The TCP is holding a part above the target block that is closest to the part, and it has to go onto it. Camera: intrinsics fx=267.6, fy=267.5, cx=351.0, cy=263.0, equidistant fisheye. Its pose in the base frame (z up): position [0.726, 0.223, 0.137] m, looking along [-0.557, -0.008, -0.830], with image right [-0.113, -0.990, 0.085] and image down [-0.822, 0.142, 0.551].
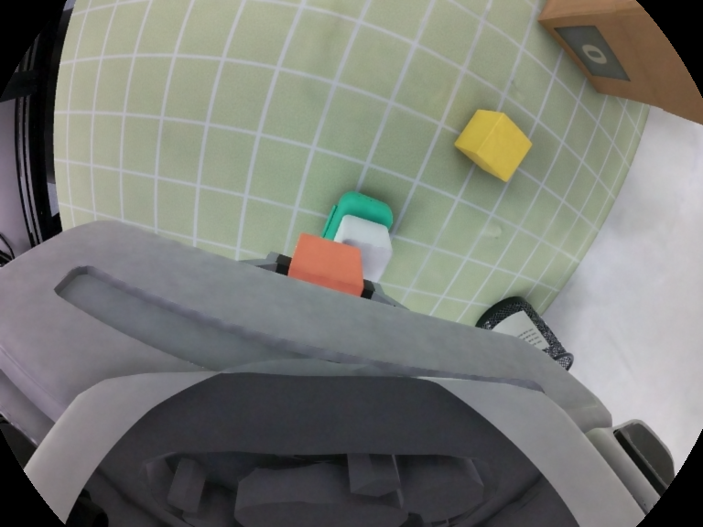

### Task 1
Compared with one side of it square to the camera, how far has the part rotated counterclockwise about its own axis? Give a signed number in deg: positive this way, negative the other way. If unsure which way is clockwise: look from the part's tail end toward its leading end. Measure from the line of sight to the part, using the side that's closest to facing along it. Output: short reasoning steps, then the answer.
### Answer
Across its leading end, its midline runs from (295, 258) to (352, 272)
Square to the camera, that would run from (294, 260) to (352, 270)
So it's rolled about 5° clockwise
Answer: -5

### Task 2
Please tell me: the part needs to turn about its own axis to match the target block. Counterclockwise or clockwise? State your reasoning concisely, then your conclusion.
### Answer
Across its leading end, its midline runs from (295, 258) to (352, 272)
Matched to the target block, that would run from (295, 256) to (351, 274)
So it's rolled about 4° counterclockwise
Answer: Clockwise

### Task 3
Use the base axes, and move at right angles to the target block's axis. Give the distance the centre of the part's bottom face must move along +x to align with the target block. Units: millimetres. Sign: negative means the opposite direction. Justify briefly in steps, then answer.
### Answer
Move right ≈ 21.2 mm, along [-0.05, -1.00, 0.00]
Move to the far side ≈ 5.8 mm, along [-1.00, 0.05, 0.00]
x: 21.2 × -0.05 + 5.8 × -1.0 = -6.9 mm
Answer: -6.9

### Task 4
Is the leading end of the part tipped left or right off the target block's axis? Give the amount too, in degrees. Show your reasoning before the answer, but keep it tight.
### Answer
Leading end at (323, 265)
10 mm back along its center line: (322, 275)
If it were straight, that would be at (323, 275)
The difference has a component of 1.7 px left
At about 1.8 px/mm, that's 1.7 / 1.8 = 0.9 mm
Its tail end leans asin(0.9 / 10) = 5° that way, so its leading end points right
Answer: Right, 5°

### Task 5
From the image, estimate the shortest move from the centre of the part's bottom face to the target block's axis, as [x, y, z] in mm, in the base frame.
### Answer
[-6.8, -20.9, 0.0]

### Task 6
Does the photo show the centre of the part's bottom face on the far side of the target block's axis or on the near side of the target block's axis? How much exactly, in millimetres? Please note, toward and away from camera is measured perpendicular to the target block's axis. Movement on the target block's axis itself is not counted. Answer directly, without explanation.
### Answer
Near side, 5.8 mm

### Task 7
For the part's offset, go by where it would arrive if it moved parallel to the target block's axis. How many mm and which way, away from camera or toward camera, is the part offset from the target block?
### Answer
5.8 mm toward the camera.

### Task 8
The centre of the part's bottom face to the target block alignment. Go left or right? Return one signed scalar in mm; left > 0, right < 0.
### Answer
-21.2

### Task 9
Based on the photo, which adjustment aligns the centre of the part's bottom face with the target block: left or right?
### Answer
Right

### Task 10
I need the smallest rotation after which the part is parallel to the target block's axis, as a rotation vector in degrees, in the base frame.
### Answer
[5, -1, 0]

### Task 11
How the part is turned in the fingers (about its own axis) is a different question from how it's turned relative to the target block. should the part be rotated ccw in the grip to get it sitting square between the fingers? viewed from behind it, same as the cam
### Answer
no

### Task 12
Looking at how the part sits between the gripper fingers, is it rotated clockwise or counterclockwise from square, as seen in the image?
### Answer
Counterclockwise

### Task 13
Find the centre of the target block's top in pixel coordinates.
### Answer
(359, 266)

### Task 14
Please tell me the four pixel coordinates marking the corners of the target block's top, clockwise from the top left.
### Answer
(343, 236), (395, 251), (374, 291), (325, 280)

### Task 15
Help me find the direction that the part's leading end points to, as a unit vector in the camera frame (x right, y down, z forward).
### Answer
[0.01, -0.55, 0.84]

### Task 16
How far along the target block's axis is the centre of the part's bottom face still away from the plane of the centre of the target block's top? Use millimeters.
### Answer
4.3 mm

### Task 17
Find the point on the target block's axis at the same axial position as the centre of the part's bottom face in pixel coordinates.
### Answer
(360, 270)

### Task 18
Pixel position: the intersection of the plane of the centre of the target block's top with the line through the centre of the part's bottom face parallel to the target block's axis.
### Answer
(323, 261)

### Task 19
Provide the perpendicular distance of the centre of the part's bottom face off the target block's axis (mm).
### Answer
22.0 mm

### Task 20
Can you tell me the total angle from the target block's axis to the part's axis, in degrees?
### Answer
6°
